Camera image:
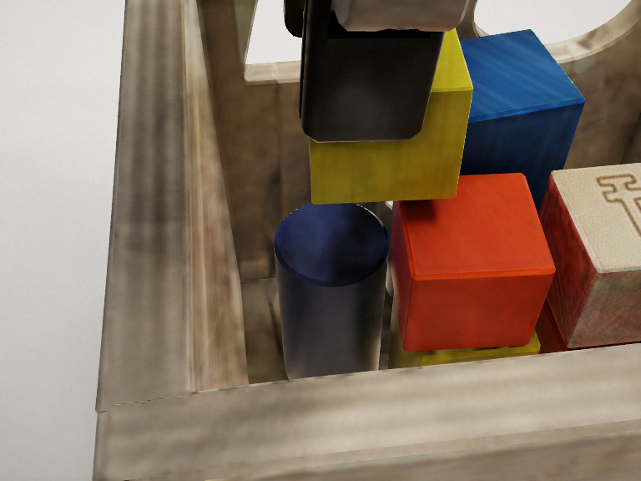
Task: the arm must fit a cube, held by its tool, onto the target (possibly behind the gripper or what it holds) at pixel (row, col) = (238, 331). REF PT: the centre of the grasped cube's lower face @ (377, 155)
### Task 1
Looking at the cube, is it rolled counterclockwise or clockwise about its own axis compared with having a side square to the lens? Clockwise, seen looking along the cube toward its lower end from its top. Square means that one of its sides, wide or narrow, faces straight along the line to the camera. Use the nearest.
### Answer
counterclockwise

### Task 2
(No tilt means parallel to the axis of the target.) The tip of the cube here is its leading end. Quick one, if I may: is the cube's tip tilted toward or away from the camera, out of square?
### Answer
Toward

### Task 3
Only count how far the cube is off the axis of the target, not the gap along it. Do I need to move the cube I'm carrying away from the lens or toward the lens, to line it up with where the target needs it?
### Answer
I need to move it away from the lens.

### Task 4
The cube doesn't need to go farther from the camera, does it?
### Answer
Yes, it does.
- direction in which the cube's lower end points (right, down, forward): [0.03, 0.68, 0.74]
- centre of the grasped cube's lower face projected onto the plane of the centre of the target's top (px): (371, 249)
